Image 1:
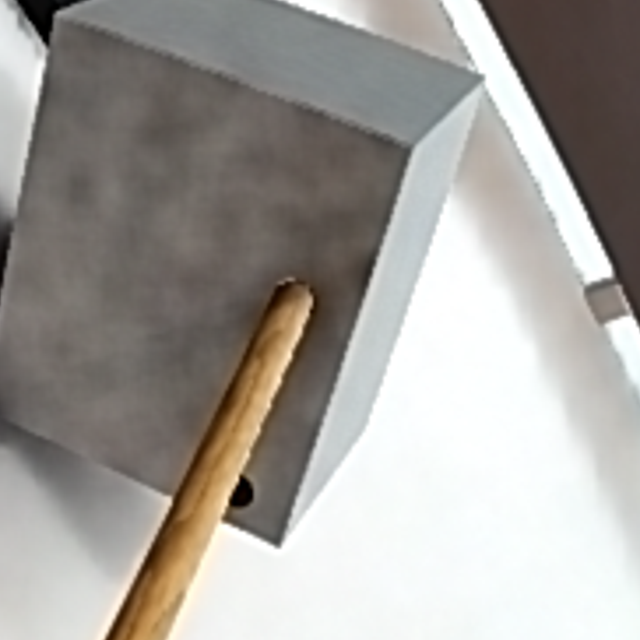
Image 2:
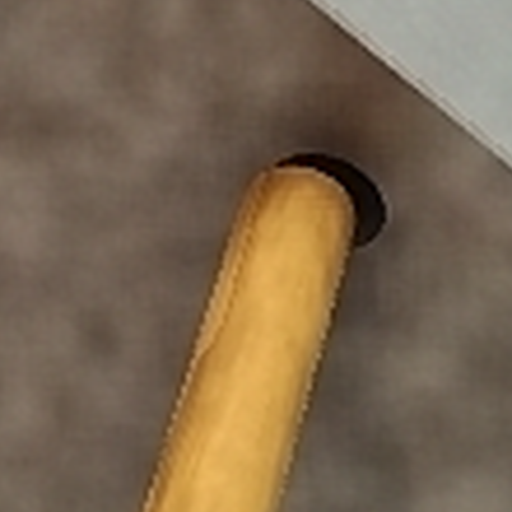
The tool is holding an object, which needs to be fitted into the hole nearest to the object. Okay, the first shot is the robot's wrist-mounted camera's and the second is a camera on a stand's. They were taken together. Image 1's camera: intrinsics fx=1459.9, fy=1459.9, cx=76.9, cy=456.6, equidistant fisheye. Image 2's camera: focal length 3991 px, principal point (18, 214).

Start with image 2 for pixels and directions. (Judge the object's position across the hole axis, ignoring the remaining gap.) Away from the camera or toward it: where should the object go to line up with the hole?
Away from it

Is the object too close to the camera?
Yes.

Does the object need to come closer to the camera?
No.

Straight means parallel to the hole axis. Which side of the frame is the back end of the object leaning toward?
Right

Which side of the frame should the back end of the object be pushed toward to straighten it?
Left

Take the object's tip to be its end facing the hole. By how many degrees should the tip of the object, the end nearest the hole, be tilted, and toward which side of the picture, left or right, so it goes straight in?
5° to the right

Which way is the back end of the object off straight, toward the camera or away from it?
Toward the camera, by 8°.

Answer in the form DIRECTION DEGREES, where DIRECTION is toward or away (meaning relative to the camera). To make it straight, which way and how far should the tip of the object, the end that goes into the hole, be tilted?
toward 8

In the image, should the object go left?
No

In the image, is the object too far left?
Yes

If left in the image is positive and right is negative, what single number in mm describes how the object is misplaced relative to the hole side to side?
+2 mm
